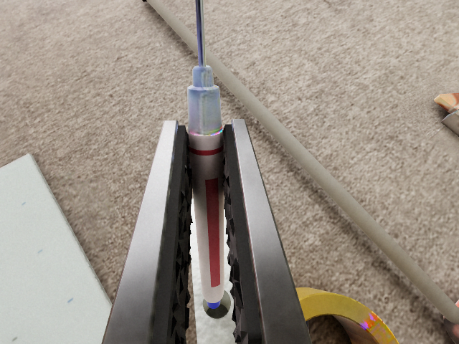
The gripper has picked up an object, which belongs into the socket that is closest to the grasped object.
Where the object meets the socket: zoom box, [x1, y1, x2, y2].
[160, 220, 260, 320]
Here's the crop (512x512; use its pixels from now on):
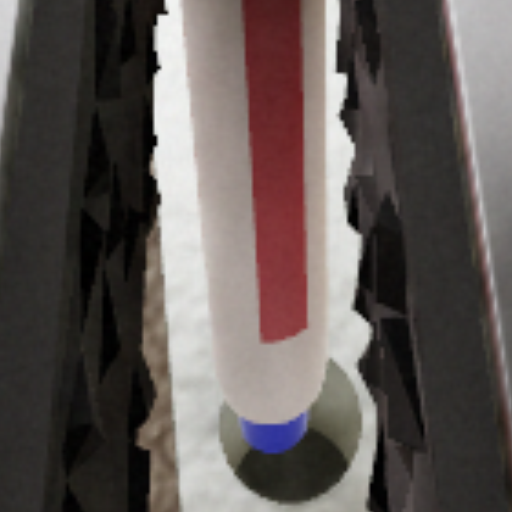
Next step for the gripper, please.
Swing the object's tail end 14° nearer to the camera, pivoting on its leading end. Move the object 2 mm to the right. Then guide it straight in.
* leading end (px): (274, 423)
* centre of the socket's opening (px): (290, 421)
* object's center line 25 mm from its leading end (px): (266, 260)
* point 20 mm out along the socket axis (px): (288, 349)
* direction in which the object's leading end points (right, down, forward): [-0.01, 0.86, 0.51]
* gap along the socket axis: 1 mm
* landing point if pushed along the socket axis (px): (274, 426)
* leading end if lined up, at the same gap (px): (290, 418)
